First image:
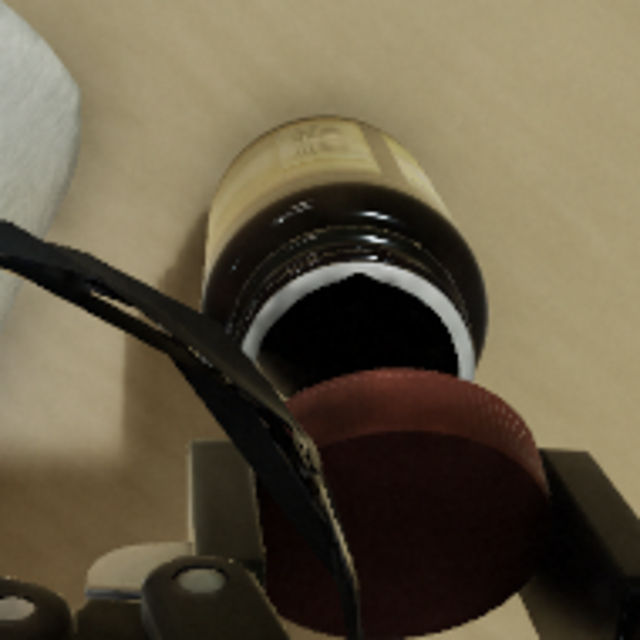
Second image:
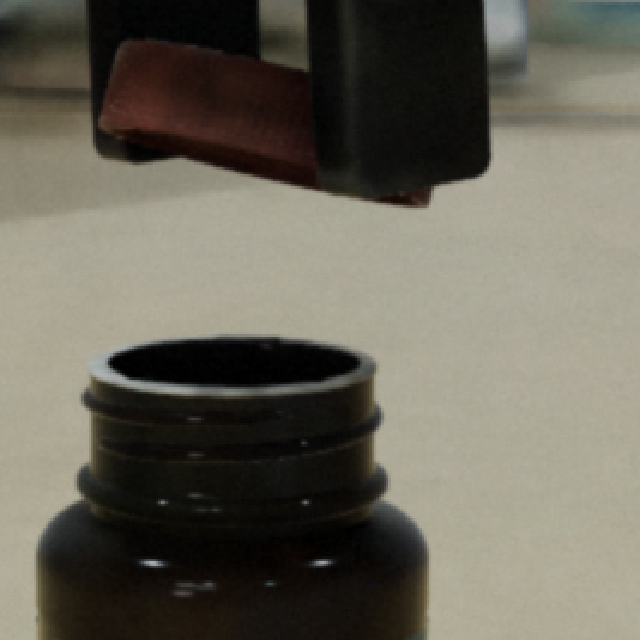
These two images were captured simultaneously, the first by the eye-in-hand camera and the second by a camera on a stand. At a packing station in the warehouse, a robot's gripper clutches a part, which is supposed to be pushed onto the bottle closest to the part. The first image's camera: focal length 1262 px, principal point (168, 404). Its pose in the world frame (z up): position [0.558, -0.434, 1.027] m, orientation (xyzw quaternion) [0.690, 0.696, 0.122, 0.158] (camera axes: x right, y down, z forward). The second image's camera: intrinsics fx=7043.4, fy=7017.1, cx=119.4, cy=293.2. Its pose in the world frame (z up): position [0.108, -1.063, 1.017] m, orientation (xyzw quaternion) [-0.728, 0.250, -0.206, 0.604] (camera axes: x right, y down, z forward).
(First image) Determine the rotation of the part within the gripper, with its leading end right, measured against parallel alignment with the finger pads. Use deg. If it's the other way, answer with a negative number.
0
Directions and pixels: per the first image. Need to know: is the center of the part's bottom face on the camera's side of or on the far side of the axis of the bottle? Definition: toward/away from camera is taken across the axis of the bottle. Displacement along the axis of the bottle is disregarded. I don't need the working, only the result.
far side
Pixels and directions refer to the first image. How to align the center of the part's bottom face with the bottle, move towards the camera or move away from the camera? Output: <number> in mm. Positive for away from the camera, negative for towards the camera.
-6.7
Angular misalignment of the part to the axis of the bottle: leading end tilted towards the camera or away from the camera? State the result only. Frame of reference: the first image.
towards
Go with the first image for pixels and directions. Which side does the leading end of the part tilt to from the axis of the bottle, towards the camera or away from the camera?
towards
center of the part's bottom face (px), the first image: (382, 484)
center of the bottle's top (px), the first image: (355, 376)
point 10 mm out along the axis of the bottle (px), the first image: (361, 402)
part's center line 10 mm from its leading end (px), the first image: (391, 540)
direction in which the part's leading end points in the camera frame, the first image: [0.02, -0.67, 0.74]
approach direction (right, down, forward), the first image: [0.05, -0.39, 0.92]
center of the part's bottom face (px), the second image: (263, 166)
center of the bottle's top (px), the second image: (232, 362)
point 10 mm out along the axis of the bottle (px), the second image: (232, 280)
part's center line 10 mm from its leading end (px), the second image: (282, 86)
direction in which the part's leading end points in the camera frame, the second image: [-0.24, 0.97, -0.05]
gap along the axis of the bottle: 23.0 mm
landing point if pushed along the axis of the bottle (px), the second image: (263, 353)
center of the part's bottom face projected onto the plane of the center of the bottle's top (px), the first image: (366, 416)
